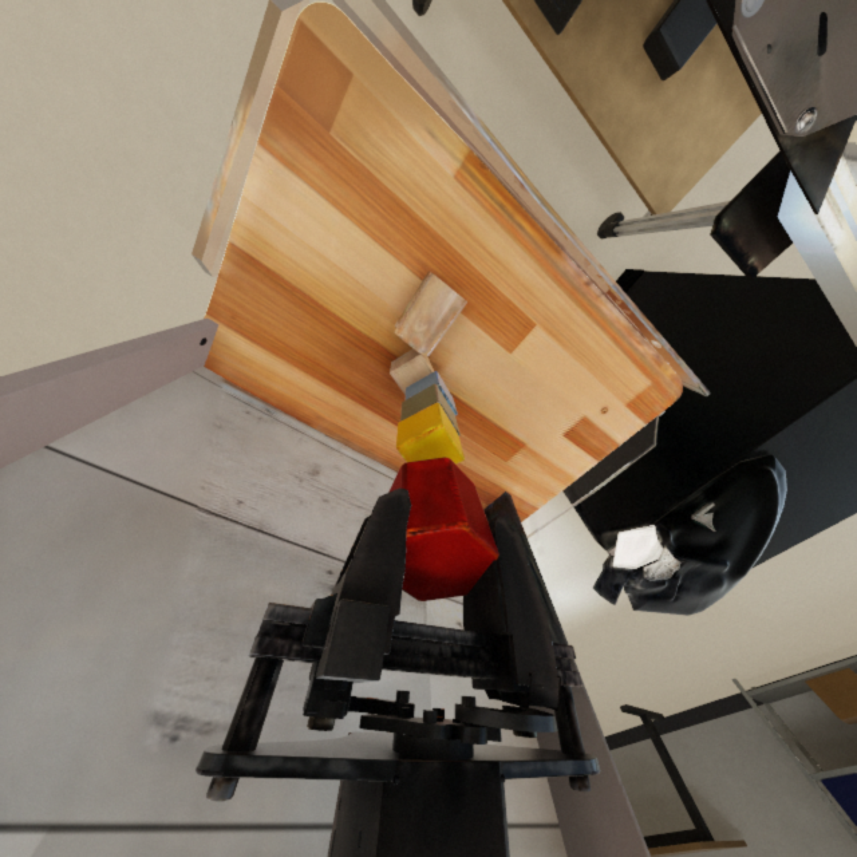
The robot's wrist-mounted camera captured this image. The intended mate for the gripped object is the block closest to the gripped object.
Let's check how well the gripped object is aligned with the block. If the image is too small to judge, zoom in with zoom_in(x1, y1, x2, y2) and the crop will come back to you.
zoom_in(260, 400, 520, 660)
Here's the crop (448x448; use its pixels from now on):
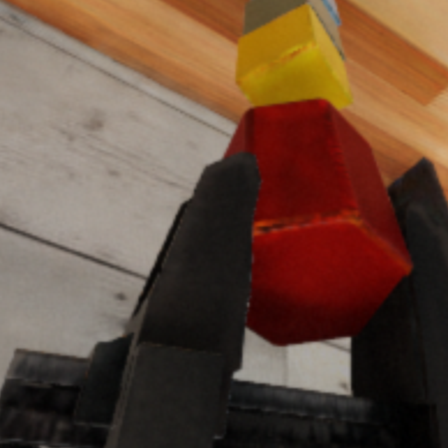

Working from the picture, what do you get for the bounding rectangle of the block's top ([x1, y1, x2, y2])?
[233, 42, 354, 140]

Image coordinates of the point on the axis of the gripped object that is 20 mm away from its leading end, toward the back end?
[301, 211]

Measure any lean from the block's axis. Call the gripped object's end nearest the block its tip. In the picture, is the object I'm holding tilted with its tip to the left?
Yes

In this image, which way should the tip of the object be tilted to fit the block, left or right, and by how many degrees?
Right, 2 degrees

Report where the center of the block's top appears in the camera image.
[295, 94]

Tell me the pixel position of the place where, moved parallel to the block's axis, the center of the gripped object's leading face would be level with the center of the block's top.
[290, 99]

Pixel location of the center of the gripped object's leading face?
[294, 157]

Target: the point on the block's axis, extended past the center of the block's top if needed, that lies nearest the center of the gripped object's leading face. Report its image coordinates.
[301, 150]

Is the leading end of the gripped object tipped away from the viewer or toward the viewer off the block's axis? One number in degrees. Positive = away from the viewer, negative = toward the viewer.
3

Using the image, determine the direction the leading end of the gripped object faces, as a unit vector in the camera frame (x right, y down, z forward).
[-0.08, -0.46, 0.88]

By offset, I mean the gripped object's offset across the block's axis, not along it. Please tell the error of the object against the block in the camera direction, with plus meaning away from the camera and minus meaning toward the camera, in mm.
+2.1 mm

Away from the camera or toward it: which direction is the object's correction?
Toward the camera.

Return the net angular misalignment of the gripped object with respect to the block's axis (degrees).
4
